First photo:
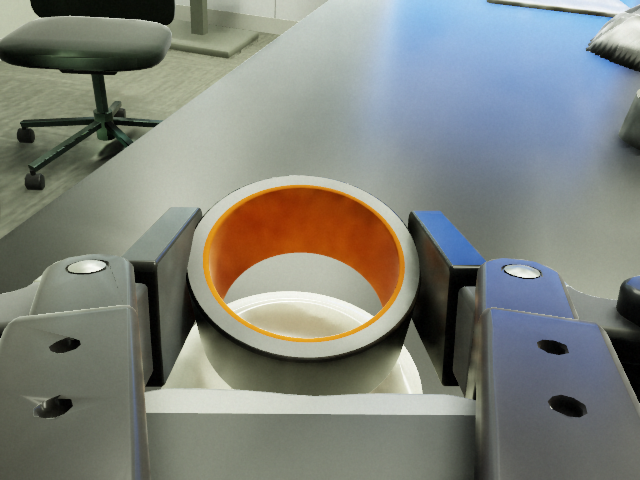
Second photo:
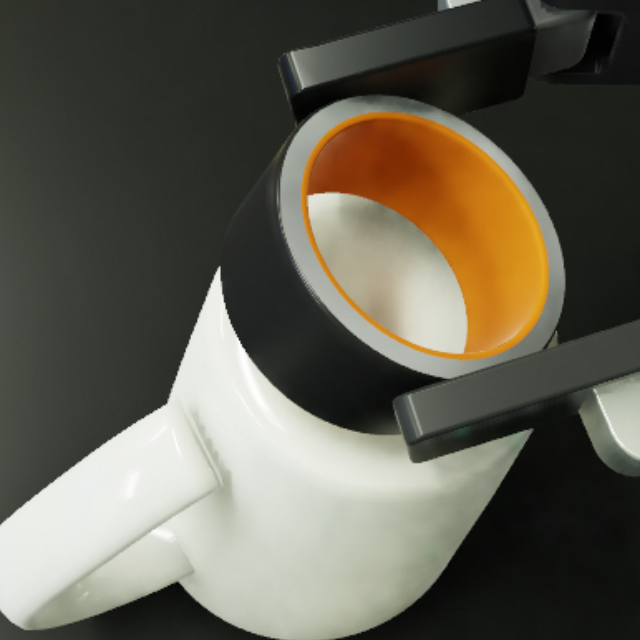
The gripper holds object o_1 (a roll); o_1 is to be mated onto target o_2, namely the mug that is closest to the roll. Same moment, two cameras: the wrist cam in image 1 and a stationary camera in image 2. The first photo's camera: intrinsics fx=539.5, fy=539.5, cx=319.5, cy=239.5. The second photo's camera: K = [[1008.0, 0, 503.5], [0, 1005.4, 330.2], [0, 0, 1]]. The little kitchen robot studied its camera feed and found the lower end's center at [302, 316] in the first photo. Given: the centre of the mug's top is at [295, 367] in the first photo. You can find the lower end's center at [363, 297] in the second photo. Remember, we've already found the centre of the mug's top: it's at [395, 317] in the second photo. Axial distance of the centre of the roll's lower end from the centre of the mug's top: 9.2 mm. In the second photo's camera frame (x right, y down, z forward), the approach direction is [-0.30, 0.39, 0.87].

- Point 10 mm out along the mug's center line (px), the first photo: [298, 335]
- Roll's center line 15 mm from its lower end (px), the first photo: [306, 278]
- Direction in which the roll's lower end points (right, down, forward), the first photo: [-0.08, 0.65, 0.76]
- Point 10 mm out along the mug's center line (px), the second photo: [408, 292]
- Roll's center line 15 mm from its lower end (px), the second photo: [407, 251]
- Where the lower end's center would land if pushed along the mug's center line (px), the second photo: [353, 320]
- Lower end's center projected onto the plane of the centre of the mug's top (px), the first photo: [300, 345]
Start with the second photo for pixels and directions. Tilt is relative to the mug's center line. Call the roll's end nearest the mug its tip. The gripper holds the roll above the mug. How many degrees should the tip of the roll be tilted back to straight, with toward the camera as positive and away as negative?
-10°
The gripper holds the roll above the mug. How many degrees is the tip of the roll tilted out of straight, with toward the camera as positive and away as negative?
+10°
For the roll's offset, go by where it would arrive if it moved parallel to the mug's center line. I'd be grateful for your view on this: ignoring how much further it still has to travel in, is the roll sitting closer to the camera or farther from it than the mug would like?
closer
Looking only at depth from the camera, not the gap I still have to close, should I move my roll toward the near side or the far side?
Toward the far side.
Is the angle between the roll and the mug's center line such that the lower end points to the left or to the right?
Left
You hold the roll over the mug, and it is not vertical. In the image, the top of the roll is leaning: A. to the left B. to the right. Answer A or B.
B
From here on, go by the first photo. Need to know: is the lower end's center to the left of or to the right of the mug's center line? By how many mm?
0.7 mm right
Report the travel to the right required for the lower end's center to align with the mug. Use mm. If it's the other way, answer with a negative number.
-0.7
